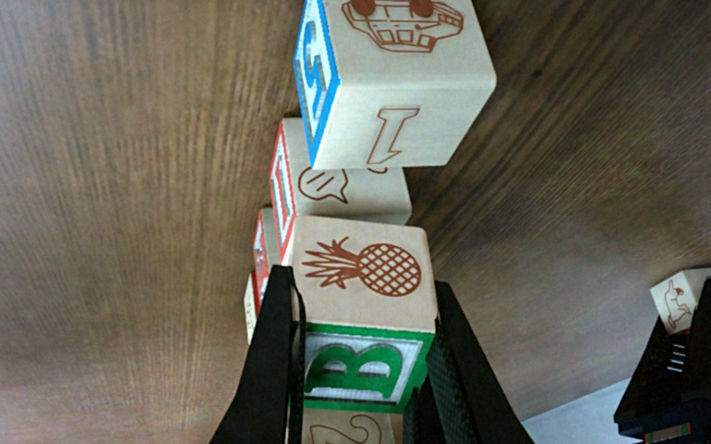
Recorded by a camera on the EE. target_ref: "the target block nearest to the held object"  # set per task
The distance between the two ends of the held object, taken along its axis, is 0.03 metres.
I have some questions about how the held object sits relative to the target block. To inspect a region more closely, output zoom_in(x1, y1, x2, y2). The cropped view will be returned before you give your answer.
zoom_in(170, 84, 530, 444)
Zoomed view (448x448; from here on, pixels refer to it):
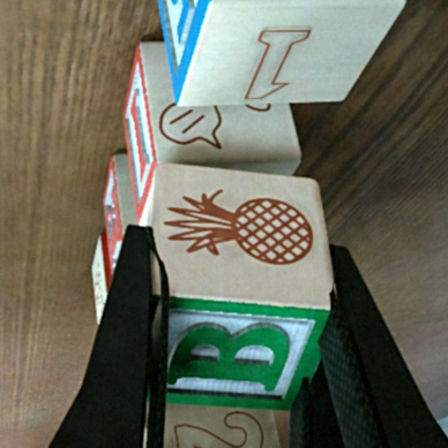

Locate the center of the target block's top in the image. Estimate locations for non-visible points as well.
(216, 196)

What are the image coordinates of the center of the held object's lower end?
(225, 226)

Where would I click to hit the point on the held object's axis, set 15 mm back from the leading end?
(227, 287)

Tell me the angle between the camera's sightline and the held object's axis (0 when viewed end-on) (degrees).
46.5

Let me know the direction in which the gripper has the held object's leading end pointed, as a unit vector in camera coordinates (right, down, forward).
[-0.03, -0.68, 0.74]

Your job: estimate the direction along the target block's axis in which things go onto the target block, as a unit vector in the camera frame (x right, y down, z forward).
[-0.17, -0.89, 0.42]

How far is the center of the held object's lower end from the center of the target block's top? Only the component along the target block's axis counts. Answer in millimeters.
11.6 mm

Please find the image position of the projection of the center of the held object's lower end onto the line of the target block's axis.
(225, 247)

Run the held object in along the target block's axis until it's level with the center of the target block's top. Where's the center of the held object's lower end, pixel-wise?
(215, 171)

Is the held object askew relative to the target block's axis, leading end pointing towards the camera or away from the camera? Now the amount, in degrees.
22.6 deg away

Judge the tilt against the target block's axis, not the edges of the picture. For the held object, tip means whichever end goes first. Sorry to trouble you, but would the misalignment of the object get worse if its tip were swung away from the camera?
Yes

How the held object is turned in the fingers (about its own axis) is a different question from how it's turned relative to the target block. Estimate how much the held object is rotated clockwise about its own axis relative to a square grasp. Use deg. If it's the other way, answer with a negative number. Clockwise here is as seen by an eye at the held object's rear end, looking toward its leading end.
-3.3

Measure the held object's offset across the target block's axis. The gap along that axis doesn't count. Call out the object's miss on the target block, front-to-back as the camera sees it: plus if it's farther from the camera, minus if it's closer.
-12.1 mm

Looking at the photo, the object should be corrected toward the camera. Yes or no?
No

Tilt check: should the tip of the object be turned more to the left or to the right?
left

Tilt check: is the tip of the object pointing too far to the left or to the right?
right
